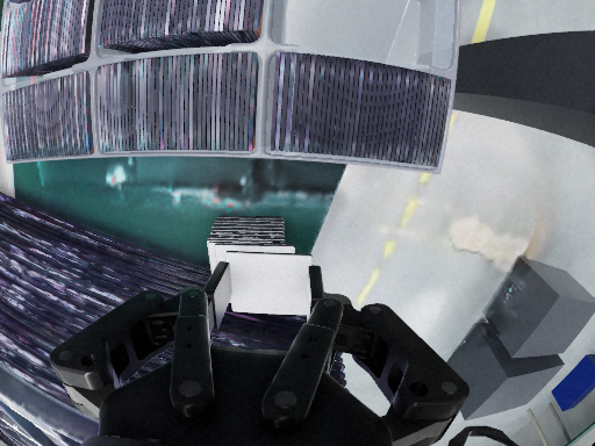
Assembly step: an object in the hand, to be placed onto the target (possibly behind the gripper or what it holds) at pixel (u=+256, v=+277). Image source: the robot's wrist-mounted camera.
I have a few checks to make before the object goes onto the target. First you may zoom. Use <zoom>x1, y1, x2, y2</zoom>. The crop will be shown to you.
<zoom>170, 140, 370, 340</zoom>
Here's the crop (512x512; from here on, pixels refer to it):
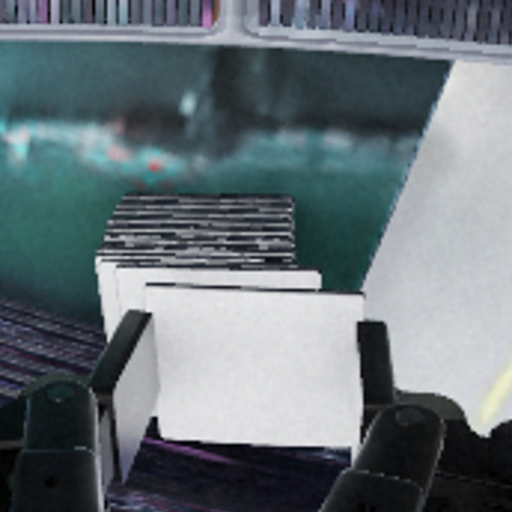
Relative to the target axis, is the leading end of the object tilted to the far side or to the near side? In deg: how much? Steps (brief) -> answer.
If it were straight, the object would be seen about 38° from end-on
It's seen about 40° from end-on
Its back end leans 40 - 38 = 2° to the far side, so its leading end points to the near side
Answer: 2° to the near side
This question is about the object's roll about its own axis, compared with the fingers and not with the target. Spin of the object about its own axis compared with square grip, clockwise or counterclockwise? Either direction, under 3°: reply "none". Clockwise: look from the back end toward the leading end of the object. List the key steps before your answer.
Across its leading end, its midline runs from (152, 362) to (359, 372)
Square in the fingers, that would run from (152, 361) to (359, 373)
So it's rolled about 1° counterclockwise
Answer: none
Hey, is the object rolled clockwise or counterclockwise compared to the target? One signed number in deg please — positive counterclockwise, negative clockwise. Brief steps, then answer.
Across its leading end, its midline runs from (152, 362) to (359, 372)
Matched to the target, that would run from (153, 364) to (359, 370)
So it's rolled about 1° clockwise
Answer: -1
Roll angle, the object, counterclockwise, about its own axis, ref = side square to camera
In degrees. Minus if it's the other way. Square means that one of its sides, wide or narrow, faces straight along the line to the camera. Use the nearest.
7
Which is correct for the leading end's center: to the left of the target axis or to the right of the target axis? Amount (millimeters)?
8.5 mm right
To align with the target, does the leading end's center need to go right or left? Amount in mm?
8.5 mm left
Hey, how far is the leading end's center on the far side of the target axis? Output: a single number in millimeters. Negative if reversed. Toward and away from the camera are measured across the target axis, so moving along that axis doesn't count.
-3.0
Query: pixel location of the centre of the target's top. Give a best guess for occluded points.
(221, 350)
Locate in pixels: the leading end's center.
(255, 368)
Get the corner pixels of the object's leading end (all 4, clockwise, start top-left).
(143, 280), (366, 290), (353, 441), (161, 432)
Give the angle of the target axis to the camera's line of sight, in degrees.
37
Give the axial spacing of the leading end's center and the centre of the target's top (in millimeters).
8.9
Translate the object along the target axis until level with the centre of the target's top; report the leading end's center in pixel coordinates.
(257, 345)
